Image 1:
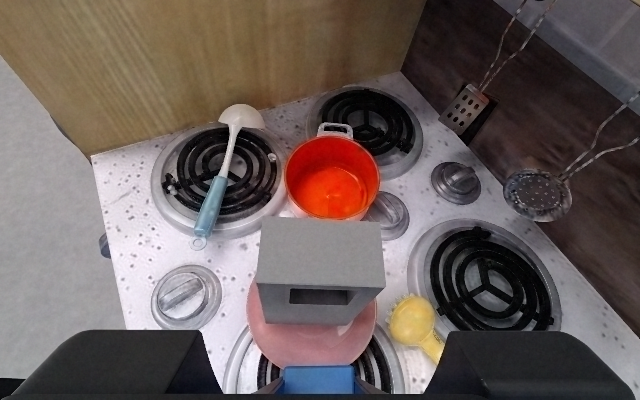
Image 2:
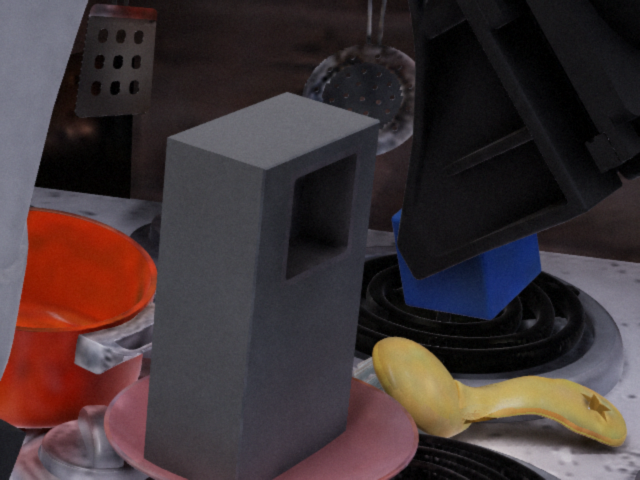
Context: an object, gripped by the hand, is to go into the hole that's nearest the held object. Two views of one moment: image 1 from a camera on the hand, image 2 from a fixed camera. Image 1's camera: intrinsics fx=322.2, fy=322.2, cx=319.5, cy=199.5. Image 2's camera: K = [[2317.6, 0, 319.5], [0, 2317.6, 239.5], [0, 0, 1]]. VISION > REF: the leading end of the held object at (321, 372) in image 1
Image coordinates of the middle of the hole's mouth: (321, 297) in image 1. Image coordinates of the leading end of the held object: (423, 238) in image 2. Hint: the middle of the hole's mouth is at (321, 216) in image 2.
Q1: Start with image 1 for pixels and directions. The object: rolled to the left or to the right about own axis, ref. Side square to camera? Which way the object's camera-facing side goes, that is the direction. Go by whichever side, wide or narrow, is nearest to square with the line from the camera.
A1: Left

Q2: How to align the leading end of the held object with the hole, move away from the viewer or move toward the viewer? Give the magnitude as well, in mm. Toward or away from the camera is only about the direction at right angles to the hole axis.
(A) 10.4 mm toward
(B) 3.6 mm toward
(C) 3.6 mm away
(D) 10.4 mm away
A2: C

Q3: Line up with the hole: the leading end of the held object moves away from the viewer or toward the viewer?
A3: Away

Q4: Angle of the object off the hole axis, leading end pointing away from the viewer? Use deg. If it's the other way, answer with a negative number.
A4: 9.3

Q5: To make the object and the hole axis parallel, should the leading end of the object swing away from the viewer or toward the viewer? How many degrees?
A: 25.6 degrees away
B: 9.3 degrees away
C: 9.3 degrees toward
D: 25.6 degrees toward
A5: C

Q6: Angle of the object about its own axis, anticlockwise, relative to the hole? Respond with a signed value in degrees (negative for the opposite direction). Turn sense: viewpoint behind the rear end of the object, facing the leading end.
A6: 12.2

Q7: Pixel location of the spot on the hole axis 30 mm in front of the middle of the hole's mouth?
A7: (321, 361)

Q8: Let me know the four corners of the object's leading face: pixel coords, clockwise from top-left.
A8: (283, 365), (353, 364), (355, 379), (294, 379)

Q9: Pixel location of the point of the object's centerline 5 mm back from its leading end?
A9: (321, 385)

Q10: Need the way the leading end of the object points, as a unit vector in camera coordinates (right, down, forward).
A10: [0.01, -0.77, 0.64]

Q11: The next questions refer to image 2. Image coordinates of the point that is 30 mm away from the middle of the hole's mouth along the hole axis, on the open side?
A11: (407, 244)

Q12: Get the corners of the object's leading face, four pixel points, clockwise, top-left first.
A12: (388, 217), (443, 170), (457, 257), (403, 306)

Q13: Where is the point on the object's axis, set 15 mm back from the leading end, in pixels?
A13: (468, 245)

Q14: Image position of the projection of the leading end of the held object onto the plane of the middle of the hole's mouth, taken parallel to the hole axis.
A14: (322, 204)

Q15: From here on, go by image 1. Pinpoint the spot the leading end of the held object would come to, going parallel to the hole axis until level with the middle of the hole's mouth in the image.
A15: (322, 295)

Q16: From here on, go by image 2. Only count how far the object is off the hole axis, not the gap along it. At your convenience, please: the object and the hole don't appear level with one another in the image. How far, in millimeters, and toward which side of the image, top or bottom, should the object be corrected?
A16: Toward the bottom, 3.3 mm

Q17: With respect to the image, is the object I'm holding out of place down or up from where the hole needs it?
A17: up

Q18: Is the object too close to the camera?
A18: Yes.

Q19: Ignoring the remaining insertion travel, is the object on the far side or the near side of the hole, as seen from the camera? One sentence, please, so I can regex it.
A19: It is on the near side.
